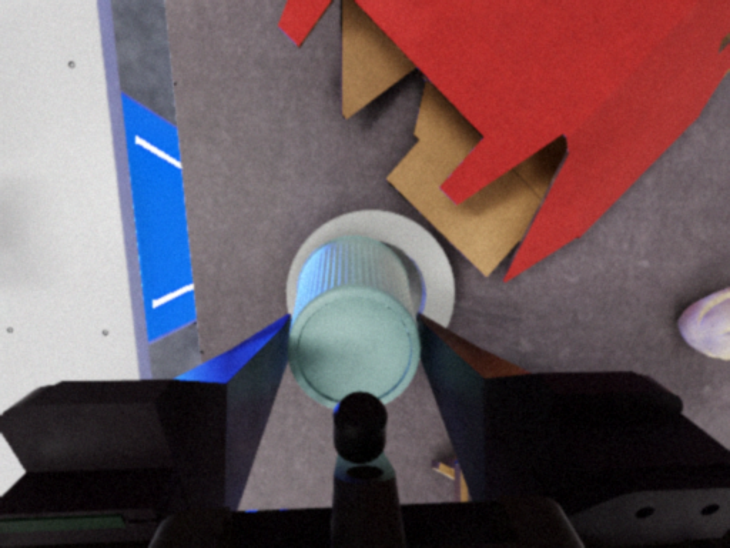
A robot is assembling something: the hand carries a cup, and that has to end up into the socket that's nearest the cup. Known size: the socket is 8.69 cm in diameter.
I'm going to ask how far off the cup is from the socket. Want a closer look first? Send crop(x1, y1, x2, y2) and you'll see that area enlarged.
crop(260, 130, 490, 360)
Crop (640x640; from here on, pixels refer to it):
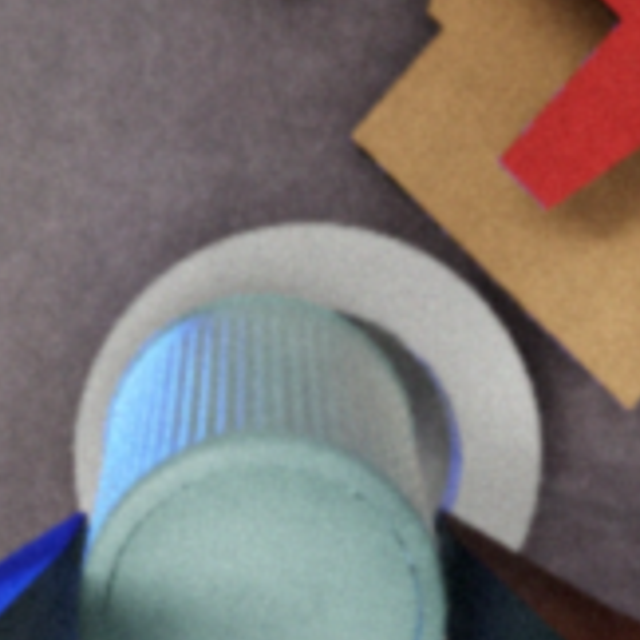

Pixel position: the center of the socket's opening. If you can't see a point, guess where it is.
(310, 463)

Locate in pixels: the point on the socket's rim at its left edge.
(156, 464)

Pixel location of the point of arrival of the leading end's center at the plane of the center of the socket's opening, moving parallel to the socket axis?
(261, 446)

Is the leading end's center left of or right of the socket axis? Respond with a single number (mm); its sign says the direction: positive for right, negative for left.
-14.0

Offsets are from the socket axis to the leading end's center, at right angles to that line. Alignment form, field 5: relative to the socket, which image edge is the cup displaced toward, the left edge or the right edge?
Left edge

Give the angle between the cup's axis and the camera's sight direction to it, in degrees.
14°

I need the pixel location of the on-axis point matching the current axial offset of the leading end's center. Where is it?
(311, 466)

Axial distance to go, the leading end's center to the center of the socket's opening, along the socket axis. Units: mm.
Can't tell exactly from nearly end-on: roughly 0 to 23 mm. A side view would settle it.

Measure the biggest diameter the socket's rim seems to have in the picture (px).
306 px

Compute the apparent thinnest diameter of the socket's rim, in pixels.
300 px

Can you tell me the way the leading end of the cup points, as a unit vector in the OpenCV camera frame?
[-0.04, -0.18, 0.98]

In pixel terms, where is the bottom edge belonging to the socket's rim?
(310, 611)

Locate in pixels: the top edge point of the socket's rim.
(310, 308)

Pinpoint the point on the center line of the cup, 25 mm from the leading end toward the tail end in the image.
(261, 473)

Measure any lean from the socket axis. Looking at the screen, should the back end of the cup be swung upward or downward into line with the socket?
upward

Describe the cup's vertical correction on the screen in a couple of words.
Move it down

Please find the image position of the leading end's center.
(261, 449)
